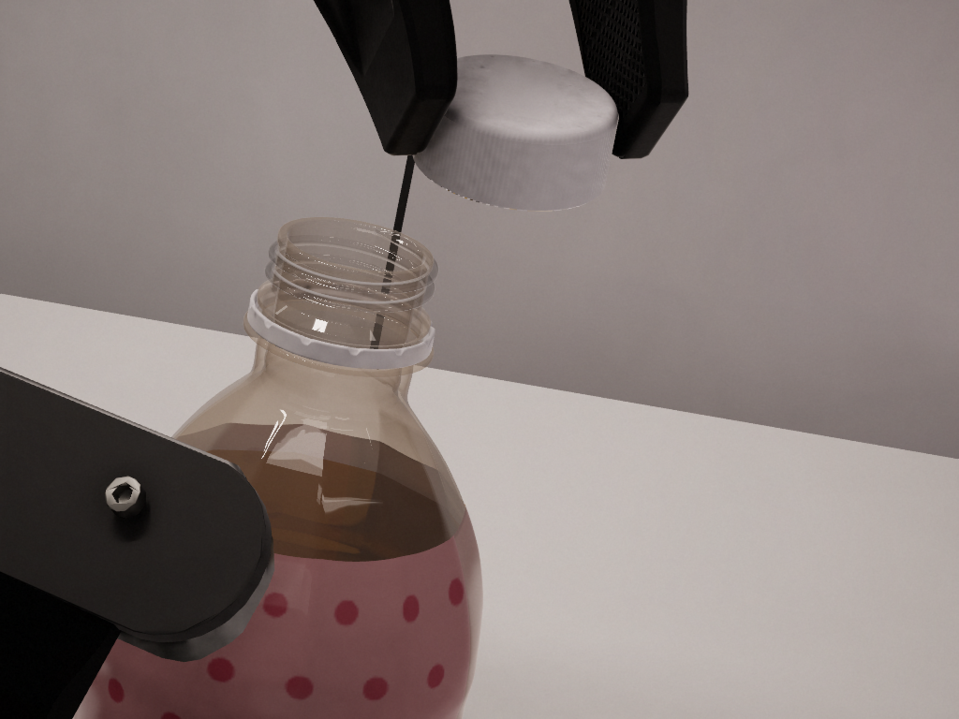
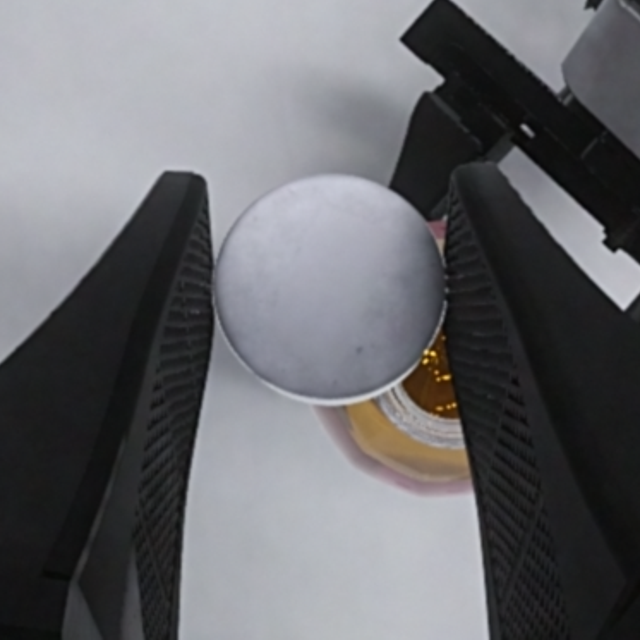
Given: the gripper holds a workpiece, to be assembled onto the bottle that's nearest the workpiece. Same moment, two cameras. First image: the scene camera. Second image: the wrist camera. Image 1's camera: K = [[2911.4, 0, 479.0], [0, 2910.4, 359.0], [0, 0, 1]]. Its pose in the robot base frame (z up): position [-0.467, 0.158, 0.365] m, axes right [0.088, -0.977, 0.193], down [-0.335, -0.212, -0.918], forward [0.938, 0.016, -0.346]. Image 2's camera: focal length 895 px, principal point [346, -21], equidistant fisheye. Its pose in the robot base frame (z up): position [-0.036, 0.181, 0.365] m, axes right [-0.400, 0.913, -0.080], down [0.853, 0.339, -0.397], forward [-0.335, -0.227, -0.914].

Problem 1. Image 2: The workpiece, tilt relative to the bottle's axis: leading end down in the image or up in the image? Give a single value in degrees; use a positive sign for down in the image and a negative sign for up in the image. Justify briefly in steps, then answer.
Leading end at [331, 299]
10 mm back along its center line: [329, 286]
If it were straight, that would be at [323, 295]
The difference has a component of 9.1 px up in the image
At about 7.61 px/mm, that's 9.1 / 7.61 = 1.2 mm
Its back end leans asin(1.2 / 10) = 7° that way, so its leading end points down in the image
=> +7
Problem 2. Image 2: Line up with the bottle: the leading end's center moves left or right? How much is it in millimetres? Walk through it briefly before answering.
Leading end at [331, 299], bottle at [457, 366]
Gap along the axis ≈ 18.0 mm
Pushed straight on, it lands at [342, 305]
Its miss has a component of 115.5 px left
Scale that way ≈ 6.34 px/mm
Offset = 115.5 / 6.34 = 18.2 mm
=> Right, 18.2 mm
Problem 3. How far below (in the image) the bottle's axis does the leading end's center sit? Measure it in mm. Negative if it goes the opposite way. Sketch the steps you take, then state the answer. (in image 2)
Leading end at [331, 299], bottle at [457, 366]
Gap along the axis ≈ 18.0 mm
Pushed straight on, it lands at [342, 305]
Its miss has a component of 63.6 px up in the image
Scale that way ≈ 6.2 px/mm
Offset = 63.6 / 6.2 = 10.3 mm
=> -10.3
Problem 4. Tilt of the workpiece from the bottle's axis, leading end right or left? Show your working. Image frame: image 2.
Leading end at [331, 299]
10 mm back along its center line: [329, 286]
If it were straight, that would be at [323, 295]
The difference has a component of 6.0 px right
At about 7.72 px/mm, that's 6.0 / 7.72 = 0.8 mm
Its back end leans asin(0.8 / 10) = 5° that way, so its leading end points left
=> Left
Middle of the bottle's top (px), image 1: [357, 244]
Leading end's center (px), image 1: [509, 167]
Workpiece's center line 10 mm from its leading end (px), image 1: [519, 108]
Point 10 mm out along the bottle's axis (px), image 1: [369, 184]
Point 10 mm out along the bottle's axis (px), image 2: [460, 368]
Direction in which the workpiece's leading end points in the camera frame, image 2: [0.00, 0.50, 0.86]
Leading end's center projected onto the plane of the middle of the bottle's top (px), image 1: [486, 276]
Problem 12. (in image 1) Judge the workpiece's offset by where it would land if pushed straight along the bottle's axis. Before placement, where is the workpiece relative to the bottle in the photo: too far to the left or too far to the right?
It's too far to the right.
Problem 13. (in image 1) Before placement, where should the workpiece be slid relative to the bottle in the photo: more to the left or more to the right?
It should be slid more to the left.
